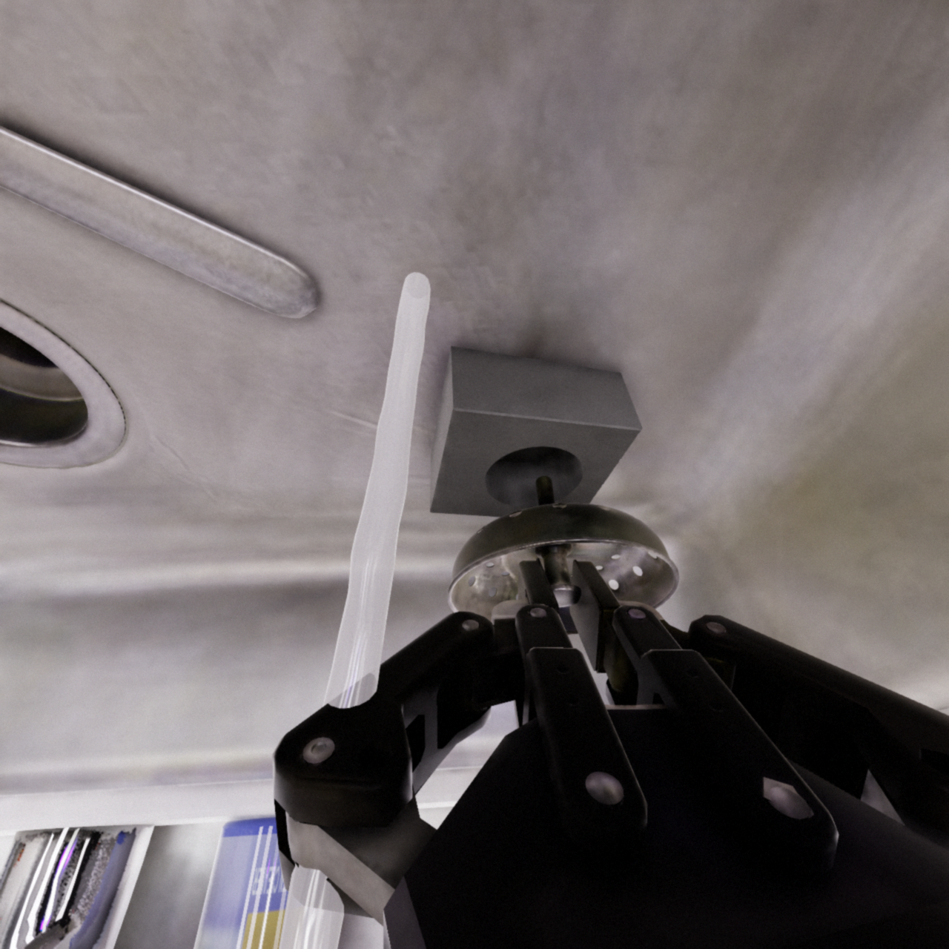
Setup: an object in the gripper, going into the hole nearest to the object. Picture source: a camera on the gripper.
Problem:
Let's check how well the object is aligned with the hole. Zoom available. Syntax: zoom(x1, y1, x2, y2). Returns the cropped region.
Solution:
zoom(400, 450, 650, 700)
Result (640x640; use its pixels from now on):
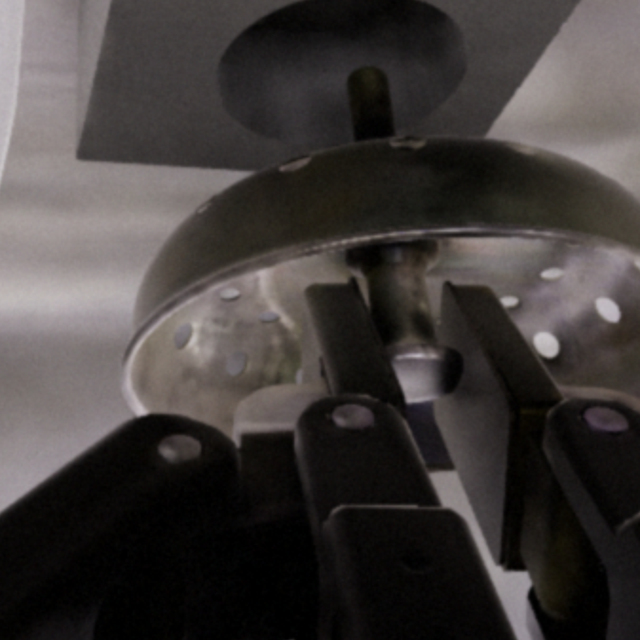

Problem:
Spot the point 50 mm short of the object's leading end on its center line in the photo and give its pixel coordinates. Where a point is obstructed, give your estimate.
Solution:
[407, 364]

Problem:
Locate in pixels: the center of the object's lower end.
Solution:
[366, 75]

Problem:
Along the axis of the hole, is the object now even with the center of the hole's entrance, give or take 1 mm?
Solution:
yes

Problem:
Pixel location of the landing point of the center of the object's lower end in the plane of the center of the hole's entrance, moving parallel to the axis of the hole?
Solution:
[365, 72]

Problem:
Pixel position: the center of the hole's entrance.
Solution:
[341, 74]

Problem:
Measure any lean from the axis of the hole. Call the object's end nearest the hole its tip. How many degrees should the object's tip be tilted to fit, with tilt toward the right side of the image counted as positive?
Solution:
-2°

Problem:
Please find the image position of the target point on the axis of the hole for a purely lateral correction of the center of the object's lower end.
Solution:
[341, 78]

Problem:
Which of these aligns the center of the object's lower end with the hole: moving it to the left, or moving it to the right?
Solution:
left

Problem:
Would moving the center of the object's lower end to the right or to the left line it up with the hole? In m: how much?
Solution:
left, 0.0040 m

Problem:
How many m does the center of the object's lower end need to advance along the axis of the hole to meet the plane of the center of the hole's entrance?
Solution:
0.0007 m

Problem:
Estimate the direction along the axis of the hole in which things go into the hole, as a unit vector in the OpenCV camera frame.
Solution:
[-0.05, -0.79, 0.61]
